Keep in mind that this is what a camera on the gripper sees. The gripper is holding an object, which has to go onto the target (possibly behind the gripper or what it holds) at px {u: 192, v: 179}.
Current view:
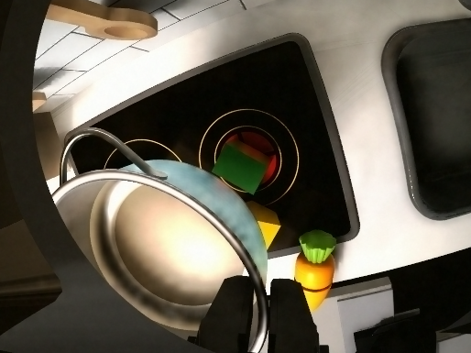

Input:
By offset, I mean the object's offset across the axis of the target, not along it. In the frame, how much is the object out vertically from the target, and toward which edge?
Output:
10.6 mm, toward the bottom edge
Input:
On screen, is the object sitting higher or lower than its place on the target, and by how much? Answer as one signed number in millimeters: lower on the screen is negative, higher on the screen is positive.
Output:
-10.6 mm
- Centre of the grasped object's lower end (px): (175,248)
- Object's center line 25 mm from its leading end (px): (158,270)
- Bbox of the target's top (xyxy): [65, 38, 352, 279]
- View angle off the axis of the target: 24°
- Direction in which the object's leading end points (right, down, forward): [0.24, -0.36, 0.90]
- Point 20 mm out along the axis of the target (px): (185,184)
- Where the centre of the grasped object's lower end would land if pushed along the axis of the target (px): (223,192)
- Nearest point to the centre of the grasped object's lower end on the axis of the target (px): (129,226)
